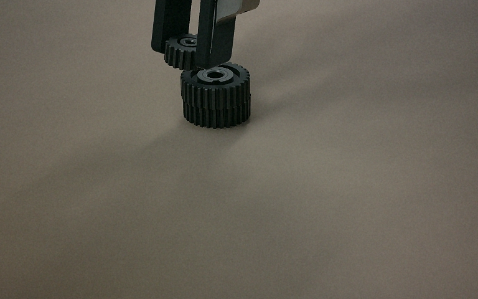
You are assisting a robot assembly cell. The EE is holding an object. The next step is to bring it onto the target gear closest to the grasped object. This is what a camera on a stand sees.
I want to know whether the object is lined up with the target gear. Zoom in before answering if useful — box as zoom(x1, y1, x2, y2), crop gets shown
zoom(70, 0, 310, 240)
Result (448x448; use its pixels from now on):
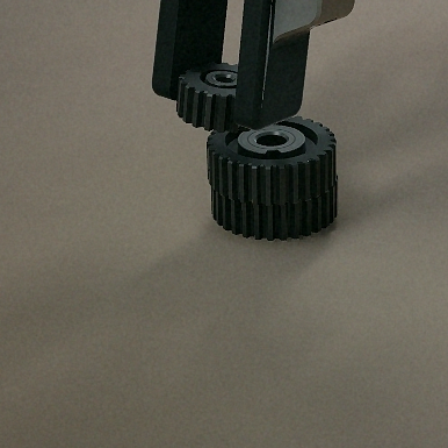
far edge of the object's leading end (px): (221, 97)
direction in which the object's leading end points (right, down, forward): [-0.10, 0.88, 0.46]
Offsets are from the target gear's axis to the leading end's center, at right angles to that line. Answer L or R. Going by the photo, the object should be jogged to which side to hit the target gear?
R
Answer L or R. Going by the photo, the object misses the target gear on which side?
L
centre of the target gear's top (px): (271, 138)
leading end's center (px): (221, 114)
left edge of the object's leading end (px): (175, 111)
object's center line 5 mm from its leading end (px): (223, 96)
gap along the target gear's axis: 10.1 mm
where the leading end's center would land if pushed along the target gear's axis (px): (222, 152)
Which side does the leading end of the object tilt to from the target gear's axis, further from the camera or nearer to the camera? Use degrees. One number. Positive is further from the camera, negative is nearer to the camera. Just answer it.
-1
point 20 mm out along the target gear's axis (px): (270, 64)
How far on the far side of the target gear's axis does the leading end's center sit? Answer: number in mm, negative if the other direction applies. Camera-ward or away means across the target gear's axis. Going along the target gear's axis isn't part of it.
-7.6
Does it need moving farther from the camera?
Yes.
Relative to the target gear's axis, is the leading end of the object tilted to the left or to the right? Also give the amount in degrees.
left, 6°
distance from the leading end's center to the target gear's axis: 14.5 mm
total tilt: 6°
